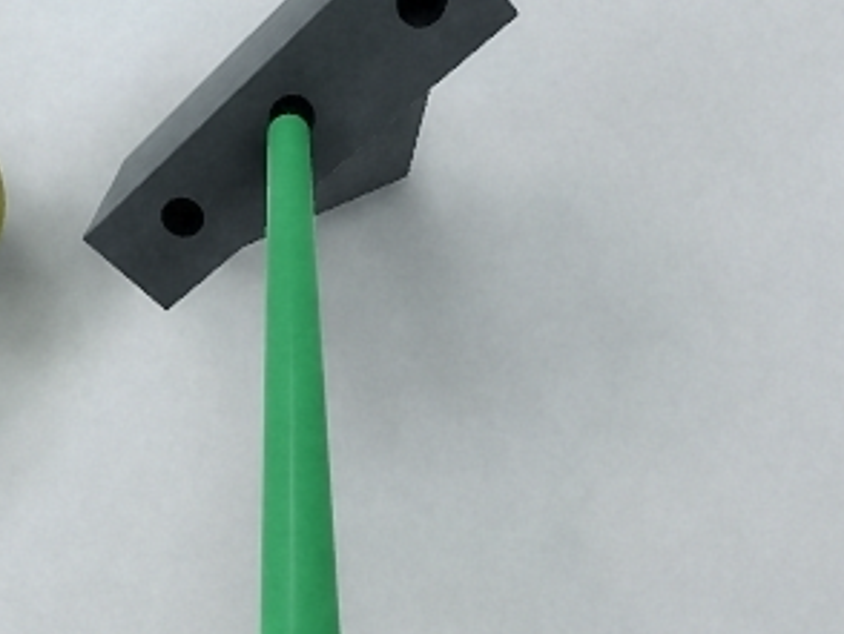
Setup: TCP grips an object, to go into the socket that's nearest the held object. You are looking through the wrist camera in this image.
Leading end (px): (288, 133)
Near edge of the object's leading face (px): (287, 114)
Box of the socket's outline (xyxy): [268, 94, 315, 141]
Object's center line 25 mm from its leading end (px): (290, 208)
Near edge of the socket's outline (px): (290, 94)
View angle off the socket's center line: 16°
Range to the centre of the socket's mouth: 14.7 cm
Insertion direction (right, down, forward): [0.02, -0.55, 0.84]
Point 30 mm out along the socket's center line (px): (295, 172)
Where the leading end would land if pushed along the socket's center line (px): (288, 123)
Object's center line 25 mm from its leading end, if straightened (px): (290, 180)

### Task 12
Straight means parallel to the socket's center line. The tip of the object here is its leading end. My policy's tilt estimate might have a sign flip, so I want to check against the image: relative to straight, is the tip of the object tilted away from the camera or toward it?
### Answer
The tip is tilted toward the camera.

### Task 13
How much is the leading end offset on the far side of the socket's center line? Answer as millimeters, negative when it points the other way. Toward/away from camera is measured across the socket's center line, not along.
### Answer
+0.9
